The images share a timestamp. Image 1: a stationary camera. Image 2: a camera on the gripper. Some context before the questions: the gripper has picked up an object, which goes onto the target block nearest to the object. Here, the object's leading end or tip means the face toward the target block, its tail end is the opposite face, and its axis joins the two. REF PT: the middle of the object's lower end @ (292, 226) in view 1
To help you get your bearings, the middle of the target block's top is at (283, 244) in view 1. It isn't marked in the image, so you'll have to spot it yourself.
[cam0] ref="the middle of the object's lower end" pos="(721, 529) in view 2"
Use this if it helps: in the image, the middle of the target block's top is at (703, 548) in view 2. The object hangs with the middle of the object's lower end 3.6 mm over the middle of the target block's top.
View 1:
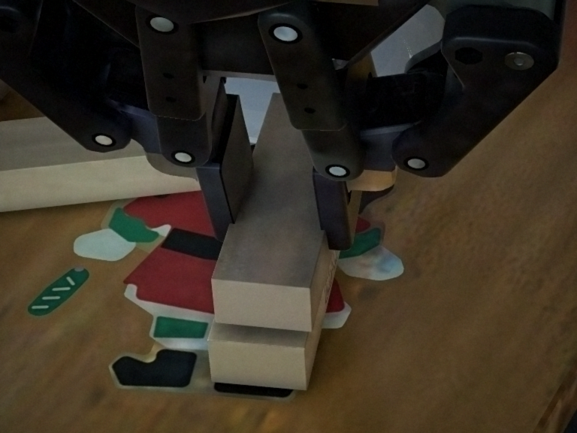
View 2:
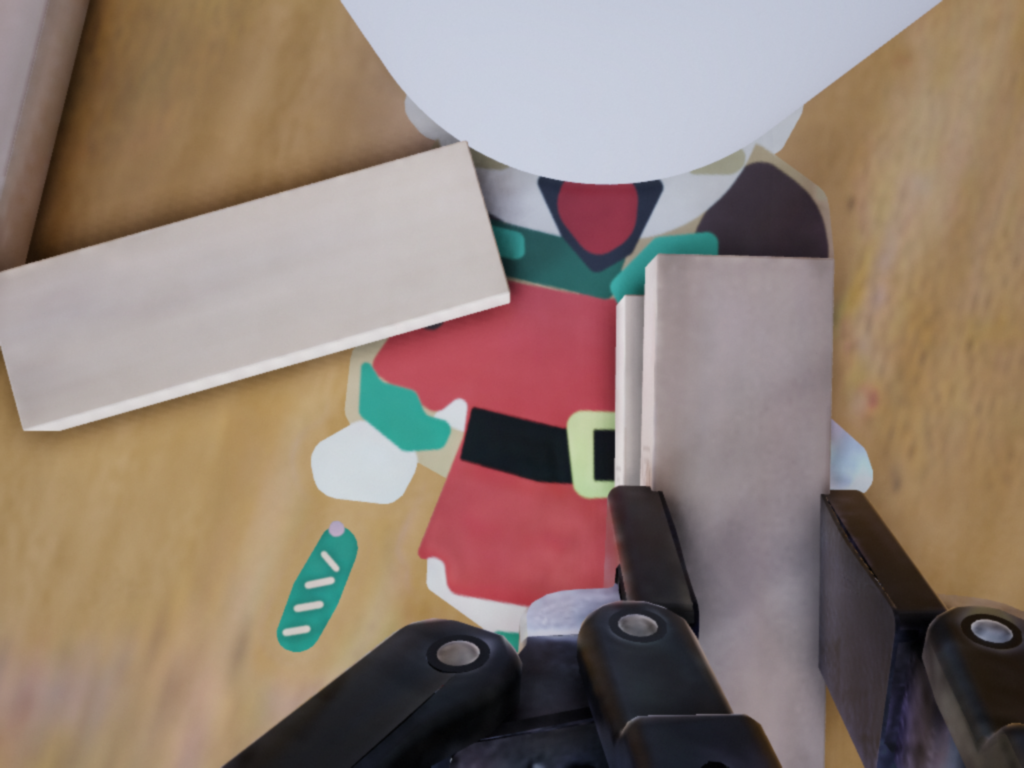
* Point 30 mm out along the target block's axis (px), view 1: (277, 151)
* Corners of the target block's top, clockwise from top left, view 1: (263, 153), (352, 159), (305, 349), (205, 340)
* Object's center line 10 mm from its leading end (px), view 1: (290, 196)
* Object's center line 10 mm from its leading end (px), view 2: (734, 536)
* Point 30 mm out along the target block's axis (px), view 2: (741, 572)
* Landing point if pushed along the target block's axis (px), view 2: (717, 527)
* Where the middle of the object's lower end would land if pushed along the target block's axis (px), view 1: (293, 237)

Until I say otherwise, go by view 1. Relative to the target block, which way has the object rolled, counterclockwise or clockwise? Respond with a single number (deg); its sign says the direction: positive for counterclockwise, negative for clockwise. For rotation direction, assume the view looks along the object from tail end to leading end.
-1

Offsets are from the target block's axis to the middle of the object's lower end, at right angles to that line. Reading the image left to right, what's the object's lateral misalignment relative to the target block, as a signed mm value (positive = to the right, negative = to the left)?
+2.7 mm

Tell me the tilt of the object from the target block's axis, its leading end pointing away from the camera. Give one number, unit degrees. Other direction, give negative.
1

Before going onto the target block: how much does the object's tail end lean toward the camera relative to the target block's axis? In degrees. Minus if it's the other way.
1

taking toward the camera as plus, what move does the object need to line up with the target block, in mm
+2.7 mm
